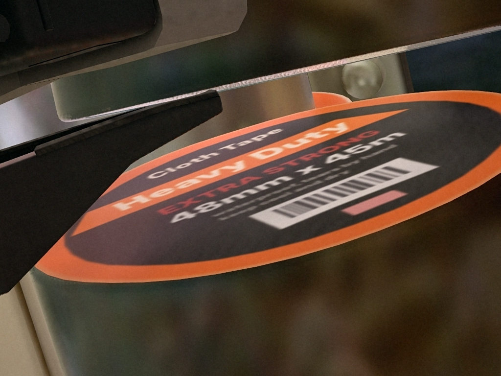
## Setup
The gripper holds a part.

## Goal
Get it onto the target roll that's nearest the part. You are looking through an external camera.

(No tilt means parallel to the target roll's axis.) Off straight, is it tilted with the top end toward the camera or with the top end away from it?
Top away
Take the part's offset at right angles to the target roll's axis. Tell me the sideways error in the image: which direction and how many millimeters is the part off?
Right, 16.0 mm
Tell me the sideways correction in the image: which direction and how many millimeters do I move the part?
Left, 16.0 mm
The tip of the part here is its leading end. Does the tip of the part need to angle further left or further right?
Further right
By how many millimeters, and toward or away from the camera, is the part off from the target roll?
1.9 mm away from the camera.
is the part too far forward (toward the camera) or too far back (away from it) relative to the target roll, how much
too far back, 1.9 mm
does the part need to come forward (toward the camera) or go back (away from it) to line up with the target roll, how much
forward, 1.9 mm
